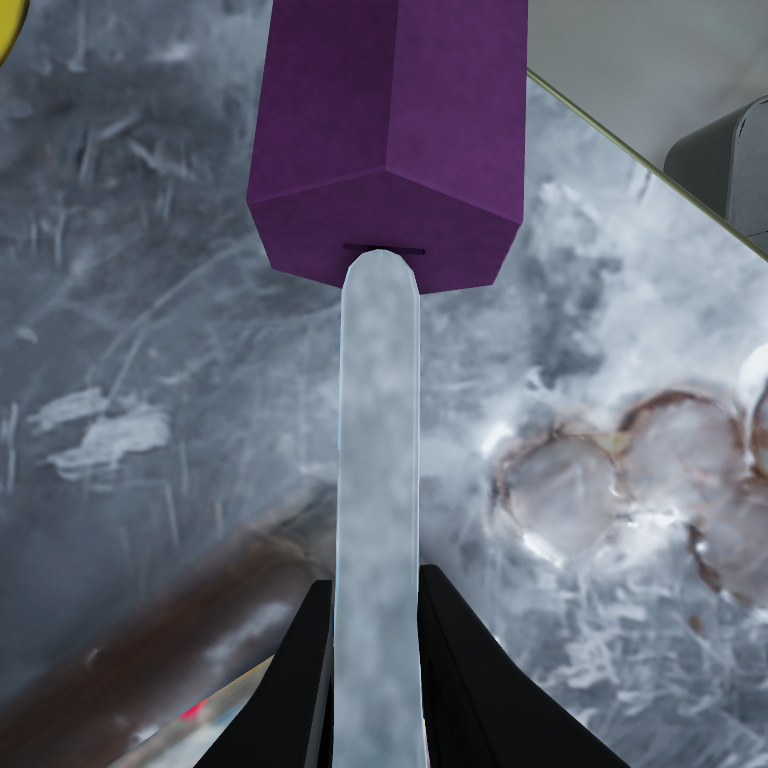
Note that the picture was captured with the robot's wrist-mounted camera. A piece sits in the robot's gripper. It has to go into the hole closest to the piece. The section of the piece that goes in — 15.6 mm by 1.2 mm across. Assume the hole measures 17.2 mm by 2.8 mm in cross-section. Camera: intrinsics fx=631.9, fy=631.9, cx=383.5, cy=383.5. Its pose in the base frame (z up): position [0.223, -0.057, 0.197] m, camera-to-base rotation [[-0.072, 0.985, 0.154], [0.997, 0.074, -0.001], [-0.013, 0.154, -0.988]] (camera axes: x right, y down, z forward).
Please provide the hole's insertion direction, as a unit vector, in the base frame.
[-0.92, 0.00, -0.38]
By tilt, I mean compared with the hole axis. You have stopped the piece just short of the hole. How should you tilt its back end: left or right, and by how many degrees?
Left, 4°
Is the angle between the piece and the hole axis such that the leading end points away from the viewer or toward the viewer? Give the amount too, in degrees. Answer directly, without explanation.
Toward, 3 deg
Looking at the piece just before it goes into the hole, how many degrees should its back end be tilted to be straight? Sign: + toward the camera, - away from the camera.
+3°
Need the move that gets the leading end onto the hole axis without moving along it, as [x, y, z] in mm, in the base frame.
[0.1, 0.3, -0.3]
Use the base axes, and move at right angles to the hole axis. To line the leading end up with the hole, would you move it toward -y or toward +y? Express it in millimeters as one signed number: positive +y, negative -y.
+0.3
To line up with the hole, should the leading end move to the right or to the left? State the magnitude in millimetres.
Right, 0.3 mm
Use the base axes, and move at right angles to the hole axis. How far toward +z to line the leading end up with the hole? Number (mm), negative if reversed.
-0.3
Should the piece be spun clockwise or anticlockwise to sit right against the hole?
anticlockwise
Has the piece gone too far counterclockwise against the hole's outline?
No
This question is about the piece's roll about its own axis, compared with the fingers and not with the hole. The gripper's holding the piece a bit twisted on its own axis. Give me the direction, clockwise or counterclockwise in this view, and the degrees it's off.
Clockwise, 6°
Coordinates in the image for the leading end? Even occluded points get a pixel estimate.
[381, 250]
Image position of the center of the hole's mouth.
[383, 249]
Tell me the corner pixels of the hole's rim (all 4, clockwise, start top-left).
[340, 242], [426, 249], [425, 255], [341, 249]
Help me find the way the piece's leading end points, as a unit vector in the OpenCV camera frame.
[0.01, -0.98, 0.18]
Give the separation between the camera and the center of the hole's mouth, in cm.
13.0 cm
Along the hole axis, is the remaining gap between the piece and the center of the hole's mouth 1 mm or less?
Yes
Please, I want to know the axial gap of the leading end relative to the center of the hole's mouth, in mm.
0.6 mm
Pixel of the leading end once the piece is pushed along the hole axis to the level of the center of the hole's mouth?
[381, 248]
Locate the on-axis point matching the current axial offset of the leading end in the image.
[383, 251]
